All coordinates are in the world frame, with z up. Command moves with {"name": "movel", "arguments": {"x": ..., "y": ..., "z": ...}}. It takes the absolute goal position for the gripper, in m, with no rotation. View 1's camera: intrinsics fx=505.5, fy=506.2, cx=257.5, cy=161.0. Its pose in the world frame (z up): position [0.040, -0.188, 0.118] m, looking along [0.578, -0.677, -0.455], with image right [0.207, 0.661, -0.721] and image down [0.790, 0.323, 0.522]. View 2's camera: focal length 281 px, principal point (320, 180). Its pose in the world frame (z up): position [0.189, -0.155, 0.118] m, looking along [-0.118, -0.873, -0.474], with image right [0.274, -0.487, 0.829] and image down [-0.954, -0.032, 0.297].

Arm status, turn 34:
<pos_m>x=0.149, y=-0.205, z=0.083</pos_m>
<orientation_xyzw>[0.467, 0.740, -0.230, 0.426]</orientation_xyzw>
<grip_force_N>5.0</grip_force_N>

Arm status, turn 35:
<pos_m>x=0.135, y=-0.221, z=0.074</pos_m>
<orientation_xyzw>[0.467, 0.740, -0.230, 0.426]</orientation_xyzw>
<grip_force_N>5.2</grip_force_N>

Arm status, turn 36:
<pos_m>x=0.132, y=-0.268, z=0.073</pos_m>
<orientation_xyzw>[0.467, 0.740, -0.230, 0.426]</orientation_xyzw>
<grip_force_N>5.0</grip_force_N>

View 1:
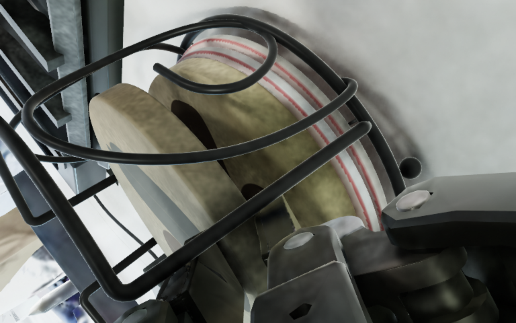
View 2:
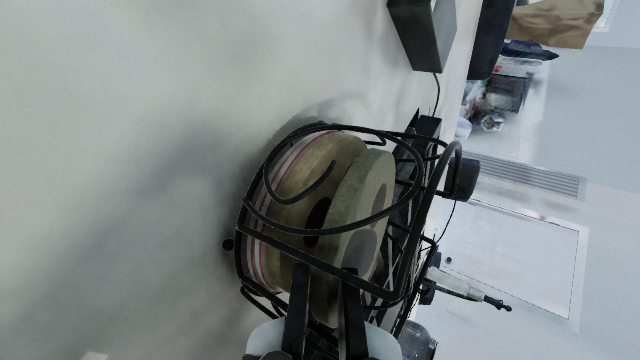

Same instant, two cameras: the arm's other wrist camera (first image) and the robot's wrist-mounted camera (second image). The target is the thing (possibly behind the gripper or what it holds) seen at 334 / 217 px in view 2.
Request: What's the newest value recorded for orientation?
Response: [0.467, 0.740, -0.230, 0.426]

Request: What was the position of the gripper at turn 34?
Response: x=0.149, y=-0.205, z=0.083

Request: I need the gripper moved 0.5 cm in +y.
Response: {"name": "movel", "arguments": {"x": 0.132, "y": -0.263, "z": 0.073}}
